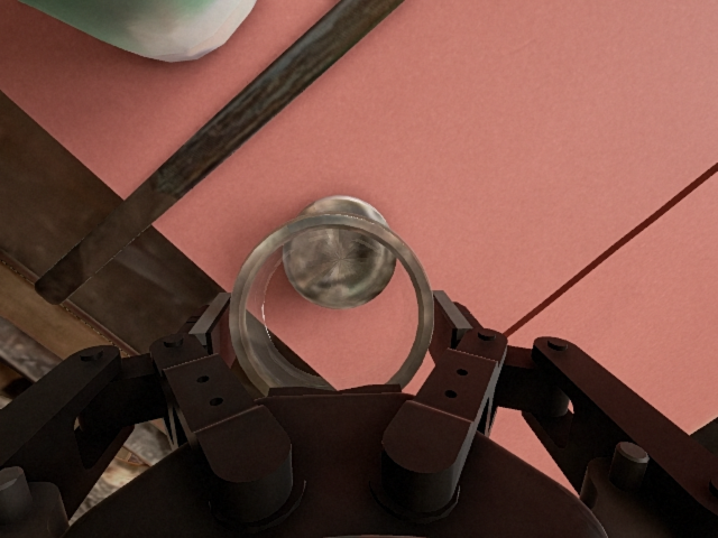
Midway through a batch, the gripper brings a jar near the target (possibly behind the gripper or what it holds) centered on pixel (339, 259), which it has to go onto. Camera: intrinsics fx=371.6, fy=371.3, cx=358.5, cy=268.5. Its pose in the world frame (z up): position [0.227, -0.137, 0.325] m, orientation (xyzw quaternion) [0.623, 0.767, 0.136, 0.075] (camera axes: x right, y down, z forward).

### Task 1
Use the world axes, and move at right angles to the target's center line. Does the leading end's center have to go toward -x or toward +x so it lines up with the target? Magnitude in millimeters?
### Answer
-x, 12 mm
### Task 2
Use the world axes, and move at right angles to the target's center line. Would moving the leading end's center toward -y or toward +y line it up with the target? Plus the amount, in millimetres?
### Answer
0 mm
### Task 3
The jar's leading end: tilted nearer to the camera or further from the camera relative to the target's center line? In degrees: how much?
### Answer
further, 21.2°
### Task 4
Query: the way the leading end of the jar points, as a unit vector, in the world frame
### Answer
[0.35, 0.07, -0.93]
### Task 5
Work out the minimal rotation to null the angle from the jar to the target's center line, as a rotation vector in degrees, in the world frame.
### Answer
[-4, 21, 0]
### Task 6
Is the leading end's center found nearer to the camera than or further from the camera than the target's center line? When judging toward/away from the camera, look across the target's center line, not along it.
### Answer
further
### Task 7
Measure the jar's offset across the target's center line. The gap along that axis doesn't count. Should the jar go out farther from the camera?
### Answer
No
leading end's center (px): (334, 307)
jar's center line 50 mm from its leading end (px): (333, 313)
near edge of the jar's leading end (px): (335, 234)
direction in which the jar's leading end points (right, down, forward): [-0.06, 0.06, 1.00]
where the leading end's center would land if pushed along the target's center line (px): (335, 277)
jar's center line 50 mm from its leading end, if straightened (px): (333, 363)
